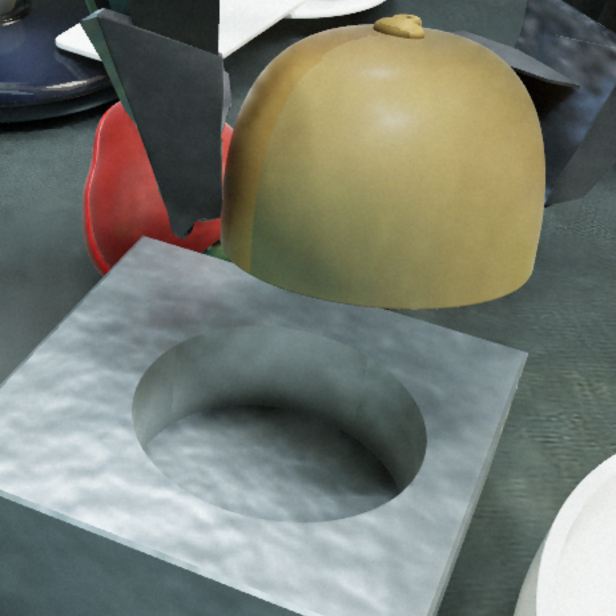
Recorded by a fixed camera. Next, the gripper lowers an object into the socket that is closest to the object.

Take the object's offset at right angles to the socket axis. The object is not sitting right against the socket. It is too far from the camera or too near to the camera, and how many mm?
Too near to the camera, by 2.8 mm.
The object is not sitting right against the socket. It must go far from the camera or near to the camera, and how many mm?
Far from the camera, by 2.8 mm.
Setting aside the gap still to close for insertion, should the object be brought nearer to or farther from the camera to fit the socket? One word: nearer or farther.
farther
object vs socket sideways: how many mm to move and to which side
10.3 mm, left
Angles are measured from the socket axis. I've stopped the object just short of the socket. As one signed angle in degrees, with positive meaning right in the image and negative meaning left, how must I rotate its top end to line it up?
4°
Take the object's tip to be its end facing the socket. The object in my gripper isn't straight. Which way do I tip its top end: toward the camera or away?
Toward the camera.
